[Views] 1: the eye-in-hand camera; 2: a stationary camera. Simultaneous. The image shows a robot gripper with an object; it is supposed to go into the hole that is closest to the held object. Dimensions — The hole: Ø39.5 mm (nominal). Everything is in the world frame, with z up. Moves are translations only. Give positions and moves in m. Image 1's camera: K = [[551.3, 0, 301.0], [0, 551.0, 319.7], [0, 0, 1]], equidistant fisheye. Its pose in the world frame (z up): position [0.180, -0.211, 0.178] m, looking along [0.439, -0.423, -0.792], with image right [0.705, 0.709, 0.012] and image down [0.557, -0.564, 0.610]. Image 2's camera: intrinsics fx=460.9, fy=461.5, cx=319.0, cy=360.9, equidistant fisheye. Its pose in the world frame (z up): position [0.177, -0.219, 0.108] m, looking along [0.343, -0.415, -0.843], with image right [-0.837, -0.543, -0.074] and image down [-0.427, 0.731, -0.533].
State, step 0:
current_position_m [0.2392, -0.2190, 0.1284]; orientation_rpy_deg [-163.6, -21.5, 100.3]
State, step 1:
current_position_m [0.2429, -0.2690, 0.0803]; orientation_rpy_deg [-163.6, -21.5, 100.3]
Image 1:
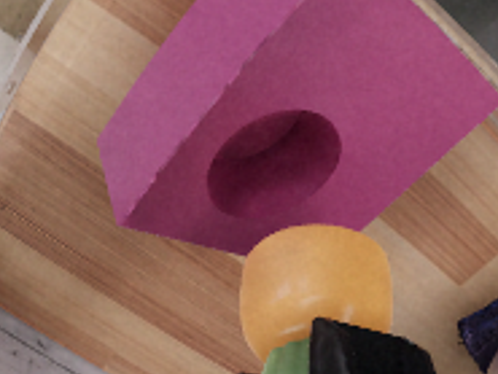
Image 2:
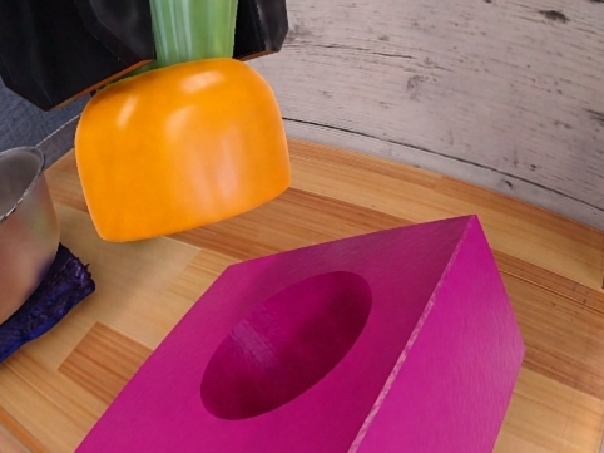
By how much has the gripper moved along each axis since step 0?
[0.0037, -0.0500, -0.0481]
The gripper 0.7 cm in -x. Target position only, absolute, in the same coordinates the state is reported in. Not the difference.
[0.2359, -0.2690, 0.0803]
